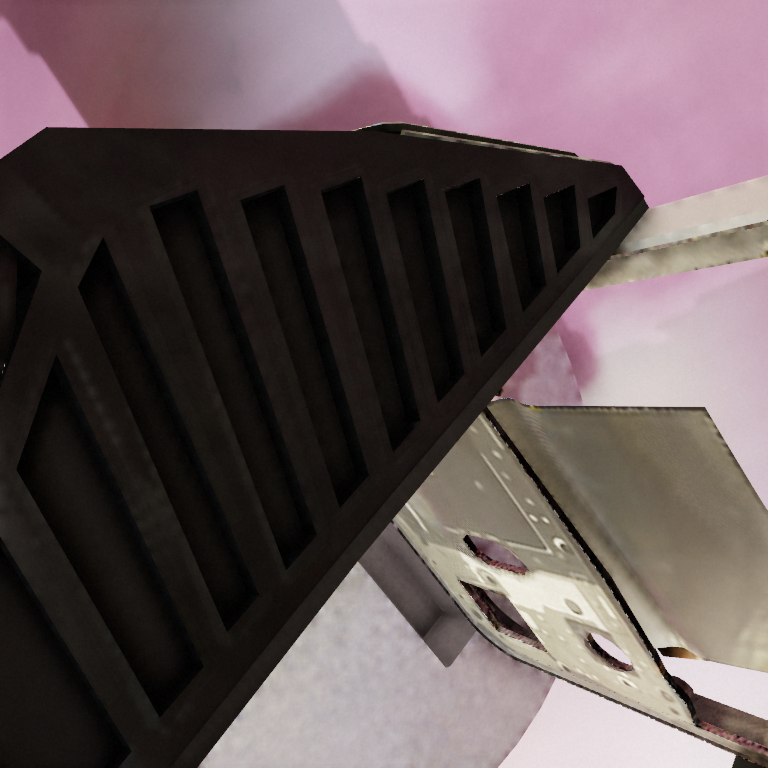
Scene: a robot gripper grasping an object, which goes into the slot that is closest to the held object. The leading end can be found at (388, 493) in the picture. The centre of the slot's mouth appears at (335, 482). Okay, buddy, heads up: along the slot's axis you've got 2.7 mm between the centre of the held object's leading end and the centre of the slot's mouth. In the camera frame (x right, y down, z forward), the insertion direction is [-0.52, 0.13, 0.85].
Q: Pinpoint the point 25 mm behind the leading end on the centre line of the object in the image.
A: (471, 509)
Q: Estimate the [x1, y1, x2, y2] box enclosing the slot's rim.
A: [156, 275, 484, 669]
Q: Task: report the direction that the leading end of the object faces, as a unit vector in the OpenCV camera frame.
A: [-0.50, 0.03, 0.87]
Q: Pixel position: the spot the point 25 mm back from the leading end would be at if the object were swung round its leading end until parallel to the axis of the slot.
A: (474, 492)
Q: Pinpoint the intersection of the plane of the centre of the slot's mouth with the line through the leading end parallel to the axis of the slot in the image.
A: (380, 494)
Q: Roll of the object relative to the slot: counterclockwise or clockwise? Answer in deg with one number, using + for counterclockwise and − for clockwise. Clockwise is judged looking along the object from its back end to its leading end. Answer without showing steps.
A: 0.7
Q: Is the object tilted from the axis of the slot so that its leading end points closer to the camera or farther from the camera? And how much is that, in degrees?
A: 1.4 degrees farther
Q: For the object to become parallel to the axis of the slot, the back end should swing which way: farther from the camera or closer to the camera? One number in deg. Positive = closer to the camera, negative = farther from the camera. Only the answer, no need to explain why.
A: -1.4
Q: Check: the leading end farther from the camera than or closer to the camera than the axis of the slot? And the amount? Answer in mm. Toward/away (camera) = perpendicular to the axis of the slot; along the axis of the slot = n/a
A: 9.1 mm farther
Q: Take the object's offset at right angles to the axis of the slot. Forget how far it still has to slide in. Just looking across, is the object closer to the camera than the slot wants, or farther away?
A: farther away
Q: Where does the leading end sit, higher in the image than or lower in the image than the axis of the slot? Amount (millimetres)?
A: 2.2 mm lower
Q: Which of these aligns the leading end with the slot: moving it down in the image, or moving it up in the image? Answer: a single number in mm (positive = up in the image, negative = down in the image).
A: 2.2
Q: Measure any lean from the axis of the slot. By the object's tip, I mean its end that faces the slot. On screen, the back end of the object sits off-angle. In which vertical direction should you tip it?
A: Up
